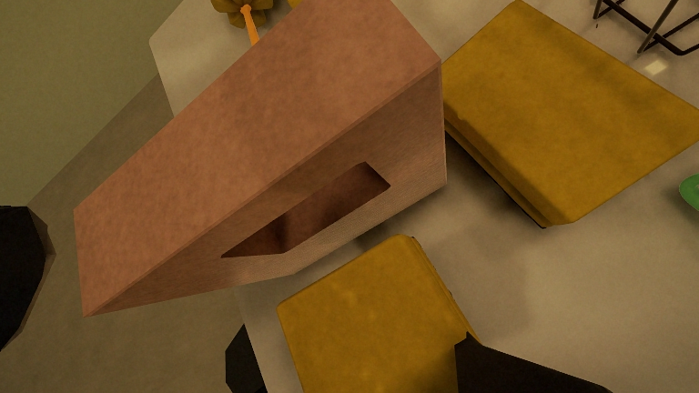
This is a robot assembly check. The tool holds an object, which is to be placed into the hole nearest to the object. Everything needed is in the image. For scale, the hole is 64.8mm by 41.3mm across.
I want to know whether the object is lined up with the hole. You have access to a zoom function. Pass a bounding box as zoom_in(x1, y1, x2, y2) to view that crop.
zoom_in(160, 23, 530, 393)
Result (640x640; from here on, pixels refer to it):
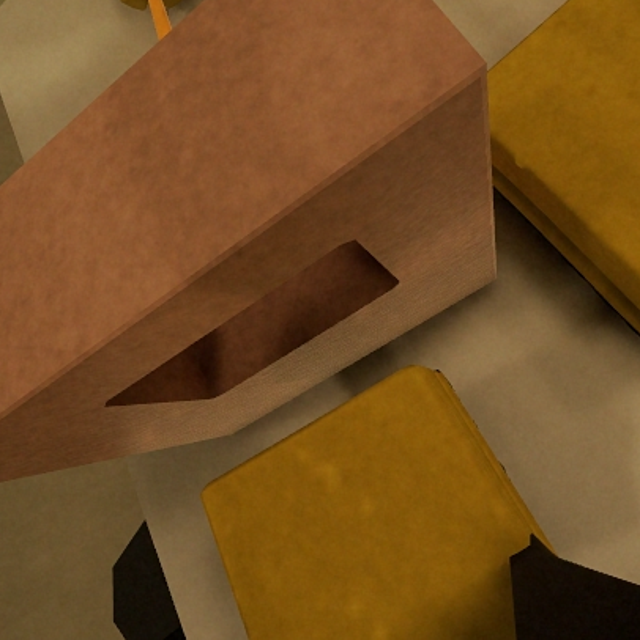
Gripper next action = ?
Tilt the object's tail end 3.4° away from the camera, pivoting on its leading end. Shift the object 5 mm left and 23 mm toward the camera. Then slide it straight in.
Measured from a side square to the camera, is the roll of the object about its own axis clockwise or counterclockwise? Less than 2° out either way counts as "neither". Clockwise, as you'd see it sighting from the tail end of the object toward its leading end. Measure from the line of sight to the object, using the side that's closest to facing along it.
counterclockwise
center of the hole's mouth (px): (266, 338)
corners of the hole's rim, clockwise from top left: (97, 407), (352, 236), (401, 283), (215, 399)
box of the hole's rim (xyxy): [97, 236, 401, 407]
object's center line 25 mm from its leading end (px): (373, 514)
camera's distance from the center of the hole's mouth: 10.4 cm
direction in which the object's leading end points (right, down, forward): [-0.44, -0.81, 0.38]
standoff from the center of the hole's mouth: 22 mm
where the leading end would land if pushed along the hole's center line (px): (295, 352)
